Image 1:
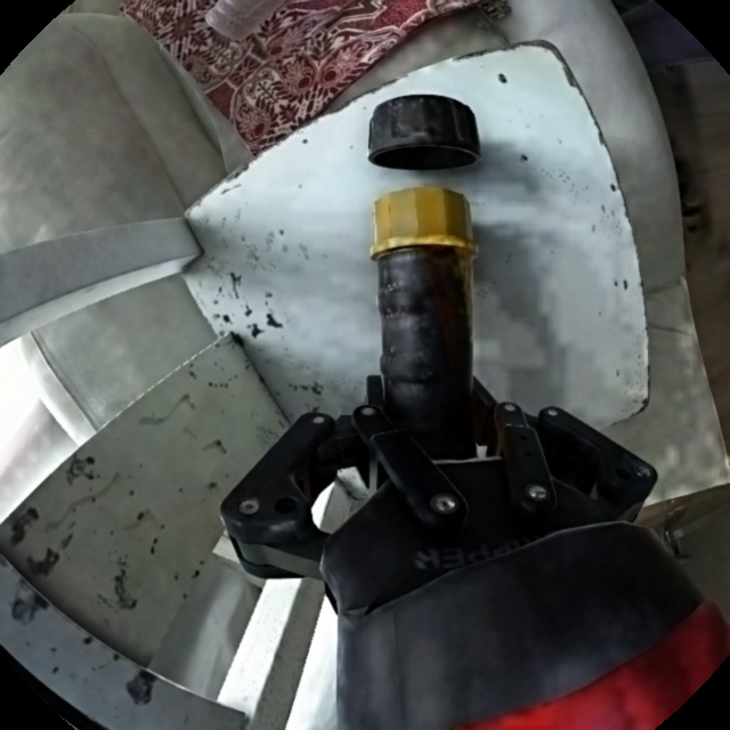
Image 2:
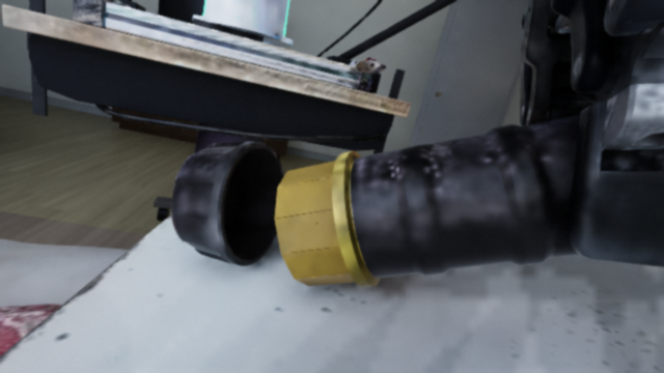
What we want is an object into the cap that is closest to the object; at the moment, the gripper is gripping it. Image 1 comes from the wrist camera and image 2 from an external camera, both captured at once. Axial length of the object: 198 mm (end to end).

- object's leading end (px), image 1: [421, 205]
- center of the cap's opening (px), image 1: [424, 159]
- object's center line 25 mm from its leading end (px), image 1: [424, 255]
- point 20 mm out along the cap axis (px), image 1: [426, 200]
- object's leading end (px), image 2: [303, 226]
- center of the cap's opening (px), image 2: [258, 204]
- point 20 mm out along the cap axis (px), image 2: [301, 209]
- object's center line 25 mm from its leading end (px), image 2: [364, 216]
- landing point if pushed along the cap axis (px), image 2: [255, 219]
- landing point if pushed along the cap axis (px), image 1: [419, 162]

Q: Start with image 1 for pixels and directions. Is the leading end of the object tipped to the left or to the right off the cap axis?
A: left

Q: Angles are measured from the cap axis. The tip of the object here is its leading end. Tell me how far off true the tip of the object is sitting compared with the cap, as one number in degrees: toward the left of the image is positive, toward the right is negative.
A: 2°

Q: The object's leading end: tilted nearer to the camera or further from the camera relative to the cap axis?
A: further

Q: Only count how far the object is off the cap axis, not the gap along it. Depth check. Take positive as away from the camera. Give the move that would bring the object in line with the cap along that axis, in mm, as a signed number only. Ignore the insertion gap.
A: -5.9

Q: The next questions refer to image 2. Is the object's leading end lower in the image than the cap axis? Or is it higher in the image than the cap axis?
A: lower
